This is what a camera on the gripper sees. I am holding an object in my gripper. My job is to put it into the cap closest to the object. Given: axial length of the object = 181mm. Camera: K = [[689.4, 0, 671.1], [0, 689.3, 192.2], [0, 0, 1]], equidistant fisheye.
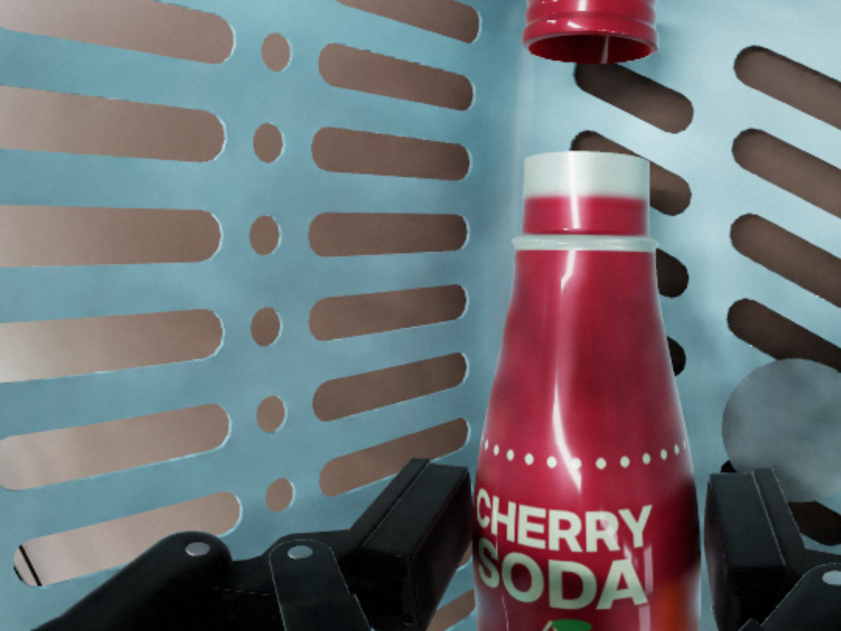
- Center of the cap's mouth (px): [589, 50]
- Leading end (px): [586, 162]
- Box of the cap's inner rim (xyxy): [528, 34, 651, 63]
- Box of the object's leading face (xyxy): [524, 151, 649, 171]
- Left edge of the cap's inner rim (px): [528, 49]
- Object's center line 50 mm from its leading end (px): [584, 382]
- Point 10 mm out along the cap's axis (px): [588, 91]
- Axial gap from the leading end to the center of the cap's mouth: 27.0 mm
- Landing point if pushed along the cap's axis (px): [589, 47]
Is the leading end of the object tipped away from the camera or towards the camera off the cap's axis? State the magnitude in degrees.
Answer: Away, 5°
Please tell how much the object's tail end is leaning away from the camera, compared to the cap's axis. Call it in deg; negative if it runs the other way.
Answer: -5
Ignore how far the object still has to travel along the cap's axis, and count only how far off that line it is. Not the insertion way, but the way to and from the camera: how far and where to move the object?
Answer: 3.0 mm farther from the camera
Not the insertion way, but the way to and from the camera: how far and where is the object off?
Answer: 3.0 mm too close to the camera
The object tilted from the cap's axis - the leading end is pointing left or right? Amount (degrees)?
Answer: Right, 1°
